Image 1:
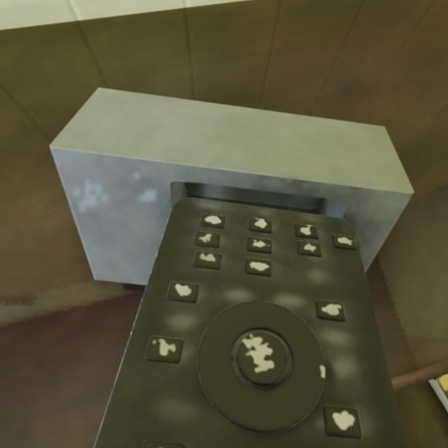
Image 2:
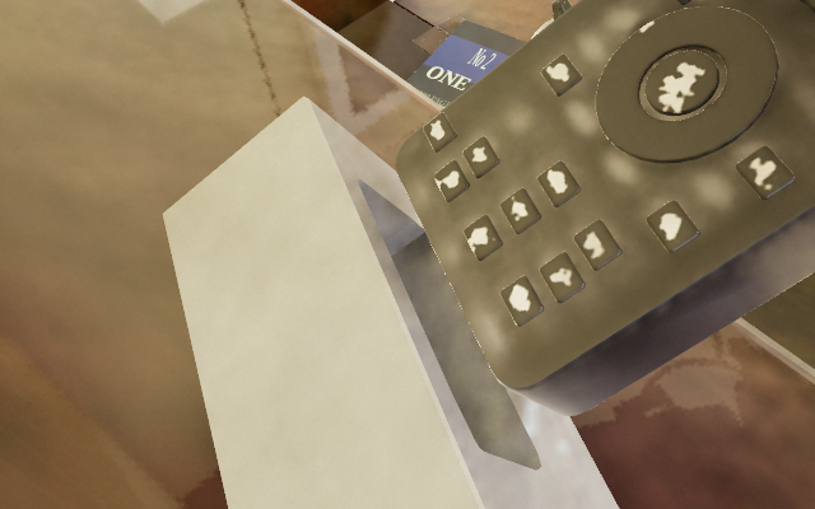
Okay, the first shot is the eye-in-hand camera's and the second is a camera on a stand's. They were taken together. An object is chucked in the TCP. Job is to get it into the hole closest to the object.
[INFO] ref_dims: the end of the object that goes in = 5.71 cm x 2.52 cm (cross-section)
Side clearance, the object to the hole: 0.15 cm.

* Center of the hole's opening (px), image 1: x=255, y=219
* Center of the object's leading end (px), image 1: x=260, y=230
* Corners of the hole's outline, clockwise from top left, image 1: x=169, y=178, x=349, y=201, x=326, y=253, x=172, y=235
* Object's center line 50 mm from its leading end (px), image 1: x=253, y=388
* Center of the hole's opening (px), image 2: x=447, y=318
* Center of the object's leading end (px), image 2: x=469, y=284
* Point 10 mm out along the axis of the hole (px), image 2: x=490, y=288
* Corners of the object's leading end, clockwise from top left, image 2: x=387, y=159, x=448, y=208, x=559, y=422, x=499, y=393
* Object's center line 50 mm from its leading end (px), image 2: x=712, y=113
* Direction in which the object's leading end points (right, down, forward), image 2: [-0.77, 0.57, 0.28]
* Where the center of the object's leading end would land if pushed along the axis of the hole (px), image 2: x=437, y=307
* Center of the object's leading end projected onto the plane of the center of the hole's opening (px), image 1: x=260, y=214
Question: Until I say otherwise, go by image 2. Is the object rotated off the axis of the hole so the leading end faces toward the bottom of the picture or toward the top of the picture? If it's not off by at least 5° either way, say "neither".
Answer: neither
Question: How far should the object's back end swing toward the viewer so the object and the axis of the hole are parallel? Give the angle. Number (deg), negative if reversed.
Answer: -1
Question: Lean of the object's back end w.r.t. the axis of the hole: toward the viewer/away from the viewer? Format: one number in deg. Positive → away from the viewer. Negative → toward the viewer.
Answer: -1
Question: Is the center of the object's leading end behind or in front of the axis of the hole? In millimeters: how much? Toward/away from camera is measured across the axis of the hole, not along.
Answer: In front, 1 mm
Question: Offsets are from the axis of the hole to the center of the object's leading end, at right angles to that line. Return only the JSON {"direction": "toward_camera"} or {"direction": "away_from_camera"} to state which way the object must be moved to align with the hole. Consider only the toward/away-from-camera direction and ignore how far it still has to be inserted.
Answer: {"direction": "away_from_camera"}
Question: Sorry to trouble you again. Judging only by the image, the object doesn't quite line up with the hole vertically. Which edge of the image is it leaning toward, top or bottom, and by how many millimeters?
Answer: Top, 3 mm
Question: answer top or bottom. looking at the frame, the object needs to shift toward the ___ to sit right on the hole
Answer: bottom
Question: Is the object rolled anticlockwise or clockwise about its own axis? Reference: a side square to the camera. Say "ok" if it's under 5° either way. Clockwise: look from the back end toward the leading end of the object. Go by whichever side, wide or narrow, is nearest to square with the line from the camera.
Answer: Clockwise
